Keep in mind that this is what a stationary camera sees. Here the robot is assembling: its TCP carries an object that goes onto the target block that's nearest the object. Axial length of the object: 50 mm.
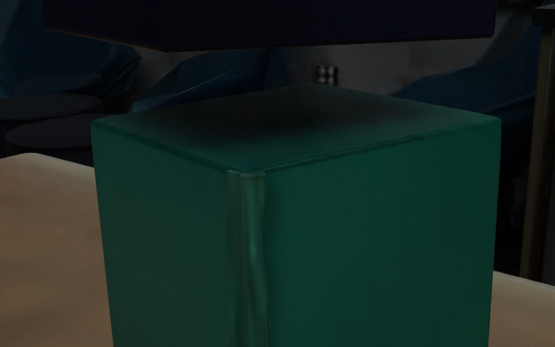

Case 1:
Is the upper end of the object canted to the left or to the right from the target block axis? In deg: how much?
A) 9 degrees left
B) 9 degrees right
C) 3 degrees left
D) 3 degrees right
D
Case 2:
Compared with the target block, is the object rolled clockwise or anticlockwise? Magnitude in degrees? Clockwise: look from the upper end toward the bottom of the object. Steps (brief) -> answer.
Across its bottom, its midline runs from (92, 39) to (388, 28)
Matched to the target block, that would run from (99, 40) to (378, 27)
So it's rolled about 6° clockwise
Answer: 6 degrees clockwise
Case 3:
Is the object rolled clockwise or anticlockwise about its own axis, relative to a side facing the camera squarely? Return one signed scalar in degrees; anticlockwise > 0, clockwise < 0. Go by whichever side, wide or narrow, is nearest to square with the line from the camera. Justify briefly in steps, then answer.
Across its bottom, its midline runs from (92, 39) to (388, 28)
Square to the camera, that would run from (85, 33) to (418, 33)
So it's rolled about 28° anticlockwise
Answer: 28
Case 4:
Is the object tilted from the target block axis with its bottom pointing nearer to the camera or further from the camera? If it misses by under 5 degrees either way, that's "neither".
neither
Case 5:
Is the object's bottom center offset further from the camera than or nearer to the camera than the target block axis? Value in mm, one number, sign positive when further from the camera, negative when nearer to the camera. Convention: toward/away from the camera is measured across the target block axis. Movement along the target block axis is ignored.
4.5
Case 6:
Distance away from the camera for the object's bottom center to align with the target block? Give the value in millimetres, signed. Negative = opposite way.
-4.5
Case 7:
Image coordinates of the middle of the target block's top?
(287, 118)
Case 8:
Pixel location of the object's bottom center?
(250, 33)
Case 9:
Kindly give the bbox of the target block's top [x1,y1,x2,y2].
[85, 80, 514, 176]
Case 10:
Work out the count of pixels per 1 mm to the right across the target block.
6.8
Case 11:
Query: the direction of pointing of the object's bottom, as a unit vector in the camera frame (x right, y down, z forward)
[0.00, 0.94, 0.34]
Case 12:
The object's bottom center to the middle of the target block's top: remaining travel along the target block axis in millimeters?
12.0 mm
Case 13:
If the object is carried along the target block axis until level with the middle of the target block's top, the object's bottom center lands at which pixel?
(253, 114)
